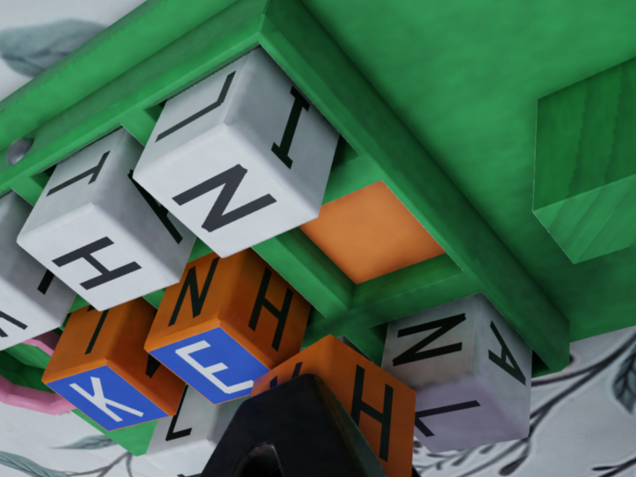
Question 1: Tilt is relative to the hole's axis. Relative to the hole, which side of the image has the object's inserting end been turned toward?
Left
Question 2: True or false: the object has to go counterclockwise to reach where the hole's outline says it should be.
False.
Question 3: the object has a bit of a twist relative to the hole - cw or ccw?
ccw
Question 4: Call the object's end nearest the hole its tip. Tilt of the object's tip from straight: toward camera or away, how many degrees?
Away, 3.6°
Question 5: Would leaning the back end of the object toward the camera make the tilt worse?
Yes
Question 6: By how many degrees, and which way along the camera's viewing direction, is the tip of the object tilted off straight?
3.6° away from the camera
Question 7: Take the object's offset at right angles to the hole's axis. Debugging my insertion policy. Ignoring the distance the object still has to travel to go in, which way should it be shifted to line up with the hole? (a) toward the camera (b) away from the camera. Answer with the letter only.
a
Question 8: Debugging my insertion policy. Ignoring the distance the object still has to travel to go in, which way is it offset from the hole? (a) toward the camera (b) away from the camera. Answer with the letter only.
b
